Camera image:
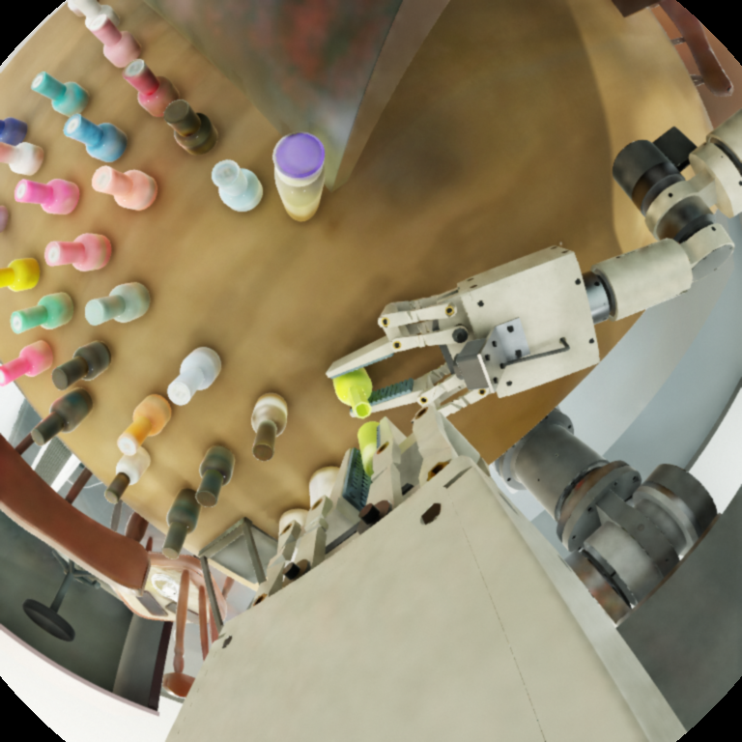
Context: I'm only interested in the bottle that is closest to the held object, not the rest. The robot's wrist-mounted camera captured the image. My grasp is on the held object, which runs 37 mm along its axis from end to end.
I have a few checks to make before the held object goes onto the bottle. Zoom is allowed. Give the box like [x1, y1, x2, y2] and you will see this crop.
[300, 390, 400, 490]
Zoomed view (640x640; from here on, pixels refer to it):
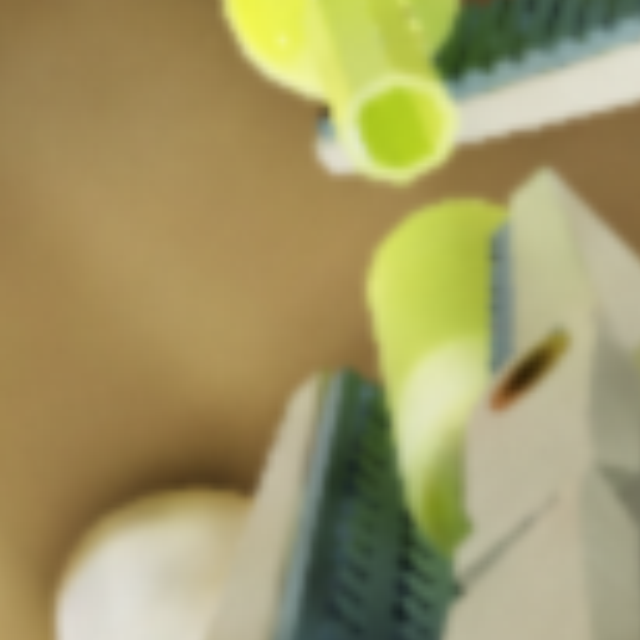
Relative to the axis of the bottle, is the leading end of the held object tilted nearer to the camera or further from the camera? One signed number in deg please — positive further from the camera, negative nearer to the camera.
4.7
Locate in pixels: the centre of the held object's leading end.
(459, 280)
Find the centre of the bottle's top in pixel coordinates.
(399, 128)
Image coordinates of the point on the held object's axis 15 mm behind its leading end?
(481, 356)
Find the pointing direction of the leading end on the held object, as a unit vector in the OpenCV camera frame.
[-0.12, -0.26, 0.96]
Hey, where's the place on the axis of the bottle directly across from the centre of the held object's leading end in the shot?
(459, 283)
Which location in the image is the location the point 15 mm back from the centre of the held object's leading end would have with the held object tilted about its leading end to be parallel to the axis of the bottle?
(493, 365)
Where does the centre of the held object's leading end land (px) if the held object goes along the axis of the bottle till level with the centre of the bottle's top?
(399, 125)
